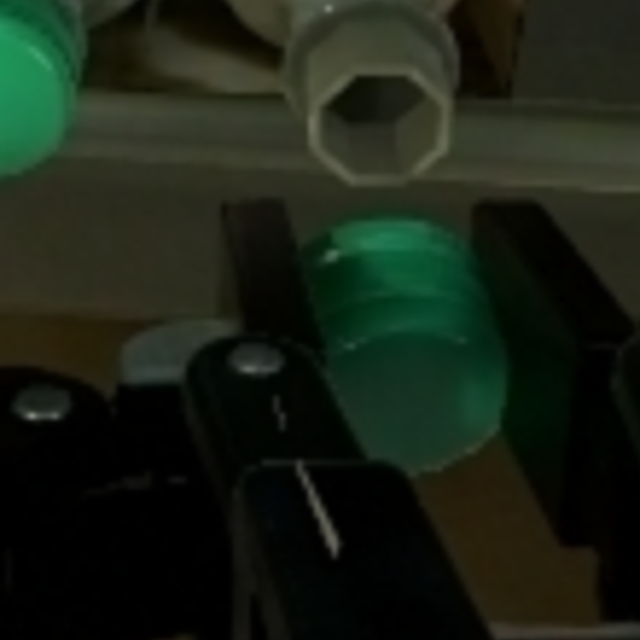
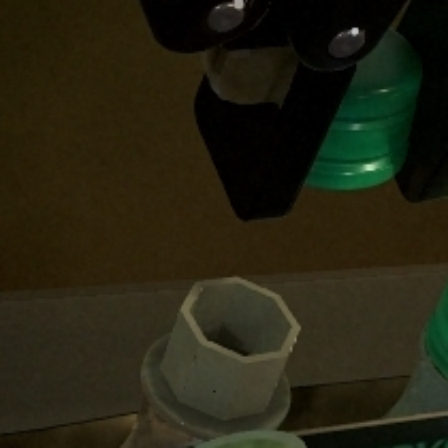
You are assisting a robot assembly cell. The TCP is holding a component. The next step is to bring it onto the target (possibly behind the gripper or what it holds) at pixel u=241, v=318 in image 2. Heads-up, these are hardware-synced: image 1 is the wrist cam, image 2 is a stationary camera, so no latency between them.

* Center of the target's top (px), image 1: (379,127)
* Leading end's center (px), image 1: (374,294)
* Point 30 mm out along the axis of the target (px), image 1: (403,259)
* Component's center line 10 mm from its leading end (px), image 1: (388,360)
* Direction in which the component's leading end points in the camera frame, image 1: [-0.04, -0.61, 0.79]
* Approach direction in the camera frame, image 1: [0.03, -0.48, 0.88]
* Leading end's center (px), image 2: (322,146)
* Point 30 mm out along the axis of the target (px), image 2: (293,179)
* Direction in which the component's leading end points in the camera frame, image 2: [-0.18, 0.79, 0.58]
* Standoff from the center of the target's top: 35.4 mm
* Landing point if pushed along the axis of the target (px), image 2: (259,310)
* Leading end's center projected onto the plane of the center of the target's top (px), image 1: (350,133)
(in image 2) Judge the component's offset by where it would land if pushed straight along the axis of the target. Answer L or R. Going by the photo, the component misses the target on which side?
R
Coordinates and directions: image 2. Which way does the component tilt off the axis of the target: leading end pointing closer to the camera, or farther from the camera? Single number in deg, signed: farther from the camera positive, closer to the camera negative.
-4
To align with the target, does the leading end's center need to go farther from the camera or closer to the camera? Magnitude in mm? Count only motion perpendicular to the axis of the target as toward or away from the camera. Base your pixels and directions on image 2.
3.4 mm closer
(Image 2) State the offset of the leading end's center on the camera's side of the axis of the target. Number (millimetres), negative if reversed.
-3.4
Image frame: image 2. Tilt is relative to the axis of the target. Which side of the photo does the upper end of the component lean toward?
The left.
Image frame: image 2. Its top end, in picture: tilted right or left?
left
